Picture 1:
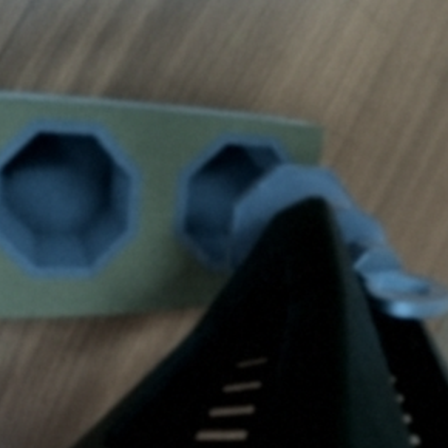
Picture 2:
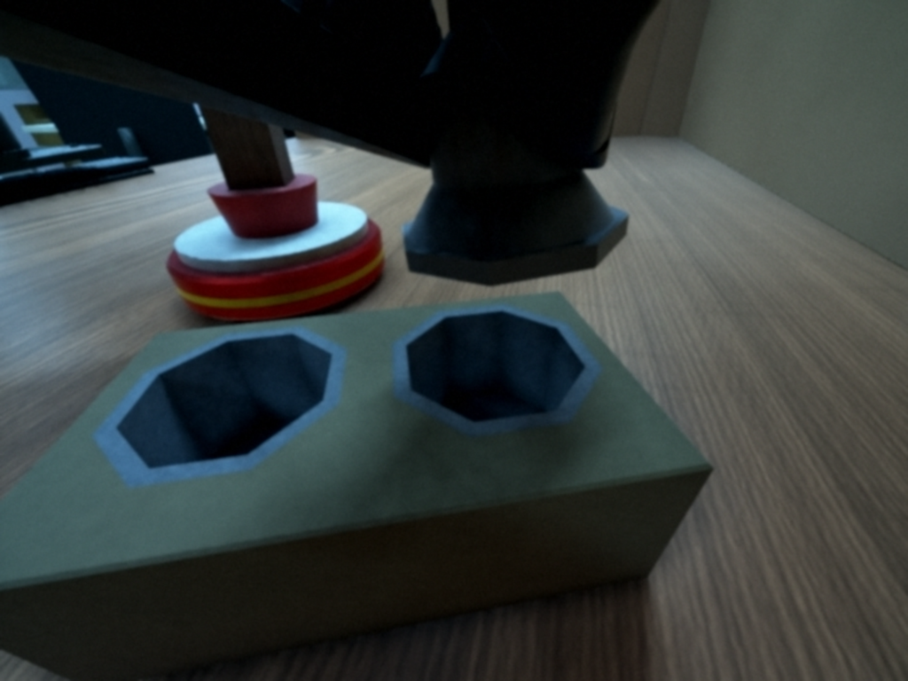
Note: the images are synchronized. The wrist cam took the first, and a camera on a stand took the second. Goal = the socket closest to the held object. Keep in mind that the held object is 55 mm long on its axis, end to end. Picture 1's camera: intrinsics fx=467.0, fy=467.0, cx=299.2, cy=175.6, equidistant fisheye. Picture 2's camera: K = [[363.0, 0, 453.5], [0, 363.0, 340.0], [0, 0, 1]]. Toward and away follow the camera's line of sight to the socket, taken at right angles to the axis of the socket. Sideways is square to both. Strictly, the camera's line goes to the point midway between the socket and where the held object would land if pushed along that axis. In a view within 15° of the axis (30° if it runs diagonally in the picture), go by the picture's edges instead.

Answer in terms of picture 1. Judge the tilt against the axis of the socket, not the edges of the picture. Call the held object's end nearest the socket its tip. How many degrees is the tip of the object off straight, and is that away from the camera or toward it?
5.5°, away from the camera

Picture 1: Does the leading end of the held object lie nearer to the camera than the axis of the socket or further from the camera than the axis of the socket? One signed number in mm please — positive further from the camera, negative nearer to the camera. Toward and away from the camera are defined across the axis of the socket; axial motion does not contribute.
+2.3

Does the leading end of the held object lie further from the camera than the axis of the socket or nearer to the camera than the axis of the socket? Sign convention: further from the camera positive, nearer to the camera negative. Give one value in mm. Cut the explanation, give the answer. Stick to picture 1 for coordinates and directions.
+2.3
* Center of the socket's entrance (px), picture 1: (242, 204)
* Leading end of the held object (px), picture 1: (291, 234)
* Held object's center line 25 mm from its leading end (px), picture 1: (343, 261)
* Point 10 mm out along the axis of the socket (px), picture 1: (257, 213)
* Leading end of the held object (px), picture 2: (507, 241)
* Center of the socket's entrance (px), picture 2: (491, 355)
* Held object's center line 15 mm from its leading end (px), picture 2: (503, 149)
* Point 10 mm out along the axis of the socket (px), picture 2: (492, 317)
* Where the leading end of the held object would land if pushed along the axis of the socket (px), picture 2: (500, 357)
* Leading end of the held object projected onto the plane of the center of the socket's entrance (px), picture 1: (247, 208)
